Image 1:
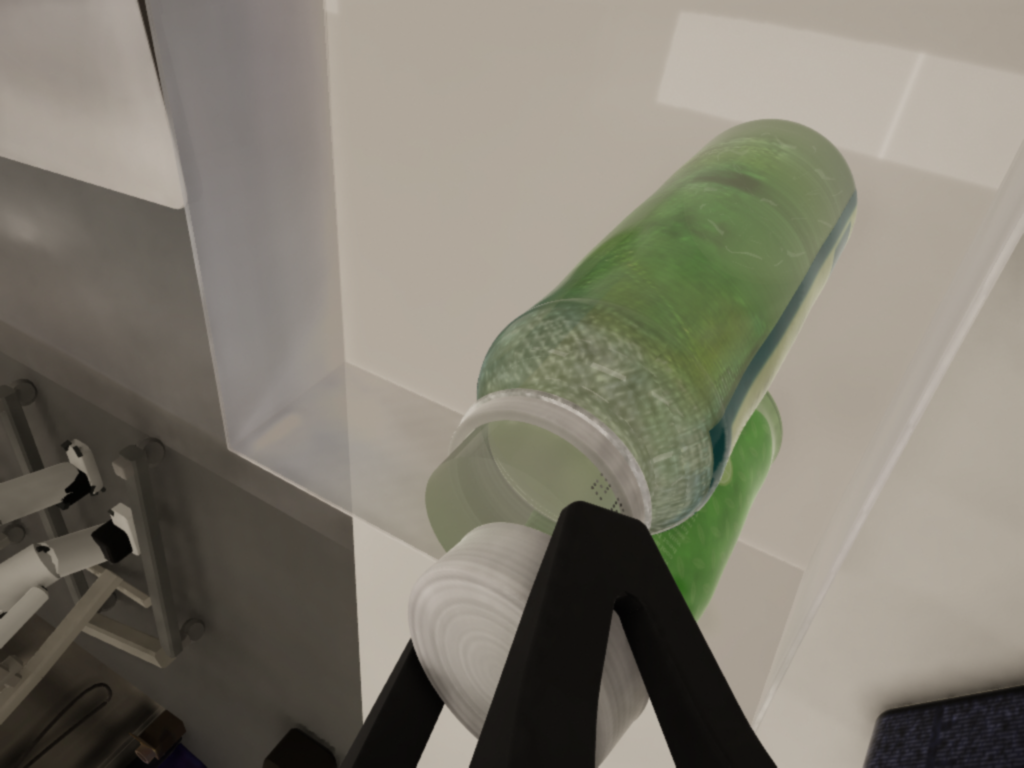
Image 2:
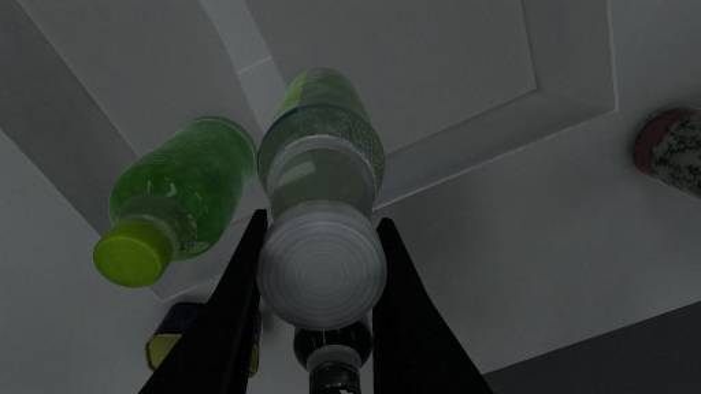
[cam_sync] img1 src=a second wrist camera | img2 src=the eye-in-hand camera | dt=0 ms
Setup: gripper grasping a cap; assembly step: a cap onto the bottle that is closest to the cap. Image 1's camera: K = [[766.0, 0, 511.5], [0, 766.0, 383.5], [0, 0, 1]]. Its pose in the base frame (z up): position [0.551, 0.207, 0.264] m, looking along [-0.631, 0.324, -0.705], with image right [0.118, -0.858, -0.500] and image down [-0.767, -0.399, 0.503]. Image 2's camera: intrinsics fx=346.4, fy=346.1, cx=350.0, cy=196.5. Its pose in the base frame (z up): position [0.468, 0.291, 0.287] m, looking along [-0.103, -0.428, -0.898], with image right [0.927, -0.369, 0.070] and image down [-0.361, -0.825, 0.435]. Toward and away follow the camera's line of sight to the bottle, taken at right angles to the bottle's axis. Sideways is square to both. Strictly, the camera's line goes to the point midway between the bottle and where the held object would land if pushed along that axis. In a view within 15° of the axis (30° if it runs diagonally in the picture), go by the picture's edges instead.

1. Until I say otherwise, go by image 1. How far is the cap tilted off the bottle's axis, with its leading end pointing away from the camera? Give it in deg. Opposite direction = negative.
2
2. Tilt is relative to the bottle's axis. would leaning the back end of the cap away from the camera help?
yes
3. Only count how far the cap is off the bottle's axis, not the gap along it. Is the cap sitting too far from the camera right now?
Yes
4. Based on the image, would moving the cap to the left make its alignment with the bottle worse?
No
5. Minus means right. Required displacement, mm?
14.1 mm
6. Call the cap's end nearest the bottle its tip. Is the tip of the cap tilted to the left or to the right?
The tip is tilted to the right.
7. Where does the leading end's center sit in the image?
(544, 627)
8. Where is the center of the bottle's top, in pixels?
(505, 537)
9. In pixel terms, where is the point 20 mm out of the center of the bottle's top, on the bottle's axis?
(441, 619)
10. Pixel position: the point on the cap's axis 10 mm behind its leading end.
(507, 665)
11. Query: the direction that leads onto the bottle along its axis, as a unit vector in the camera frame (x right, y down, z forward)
[0.50, -0.50, 0.70]
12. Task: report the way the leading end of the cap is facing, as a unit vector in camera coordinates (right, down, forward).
[0.61, -0.38, 0.70]
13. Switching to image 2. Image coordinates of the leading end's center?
(322, 257)
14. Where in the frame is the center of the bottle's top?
(322, 207)
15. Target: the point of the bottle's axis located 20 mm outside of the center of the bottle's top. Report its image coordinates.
(322, 240)
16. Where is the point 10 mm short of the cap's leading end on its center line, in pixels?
(322, 271)
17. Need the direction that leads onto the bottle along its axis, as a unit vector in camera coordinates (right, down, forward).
[-0.07, -0.44, 0.90]
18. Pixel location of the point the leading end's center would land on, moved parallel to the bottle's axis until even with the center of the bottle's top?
(322, 243)
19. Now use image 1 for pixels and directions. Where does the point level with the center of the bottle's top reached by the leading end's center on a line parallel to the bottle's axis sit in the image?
(566, 593)
